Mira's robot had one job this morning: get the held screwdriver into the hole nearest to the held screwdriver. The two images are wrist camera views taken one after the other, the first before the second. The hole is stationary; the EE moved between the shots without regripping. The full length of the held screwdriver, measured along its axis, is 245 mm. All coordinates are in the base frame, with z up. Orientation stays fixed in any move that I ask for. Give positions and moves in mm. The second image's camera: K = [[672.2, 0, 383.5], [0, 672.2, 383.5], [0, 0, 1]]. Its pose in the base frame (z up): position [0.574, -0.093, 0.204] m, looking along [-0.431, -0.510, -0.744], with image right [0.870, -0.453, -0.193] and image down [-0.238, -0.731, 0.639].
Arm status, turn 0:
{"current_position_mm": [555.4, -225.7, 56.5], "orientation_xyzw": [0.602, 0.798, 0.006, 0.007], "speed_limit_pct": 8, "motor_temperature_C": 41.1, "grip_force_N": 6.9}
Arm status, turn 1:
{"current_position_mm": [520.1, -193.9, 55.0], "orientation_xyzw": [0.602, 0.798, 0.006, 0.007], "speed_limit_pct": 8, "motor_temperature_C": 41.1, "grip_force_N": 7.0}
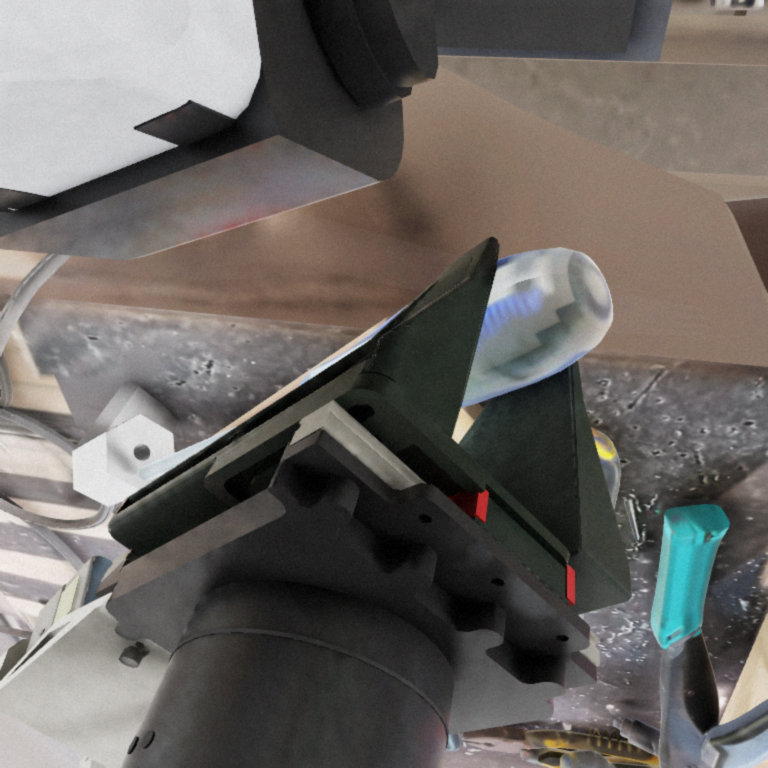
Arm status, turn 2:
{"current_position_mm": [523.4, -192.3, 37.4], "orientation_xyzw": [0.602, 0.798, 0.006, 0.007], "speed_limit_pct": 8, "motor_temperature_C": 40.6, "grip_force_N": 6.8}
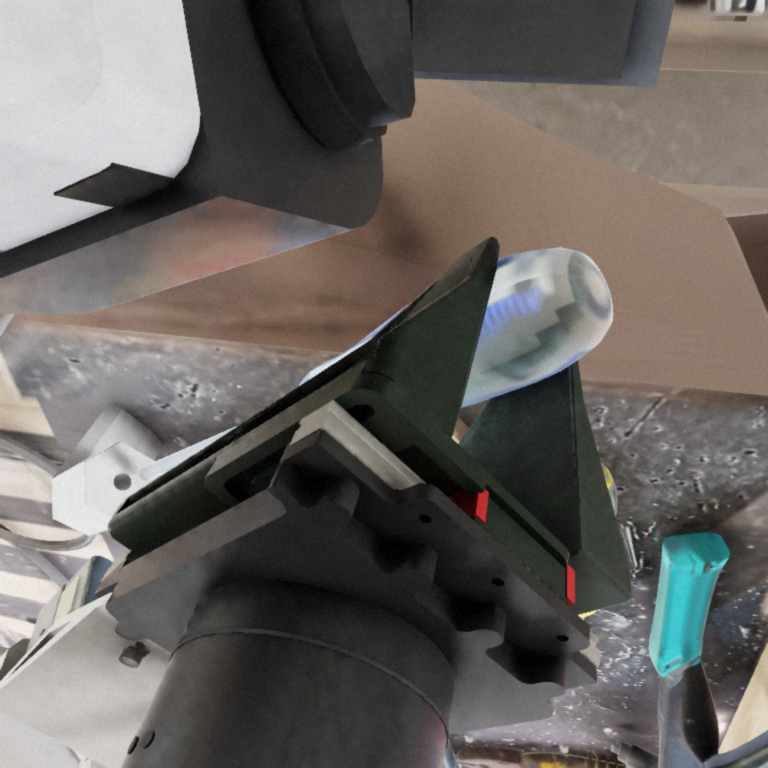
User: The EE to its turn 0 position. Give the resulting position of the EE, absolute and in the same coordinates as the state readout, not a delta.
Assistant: [555.4, -225.7, 56.5]
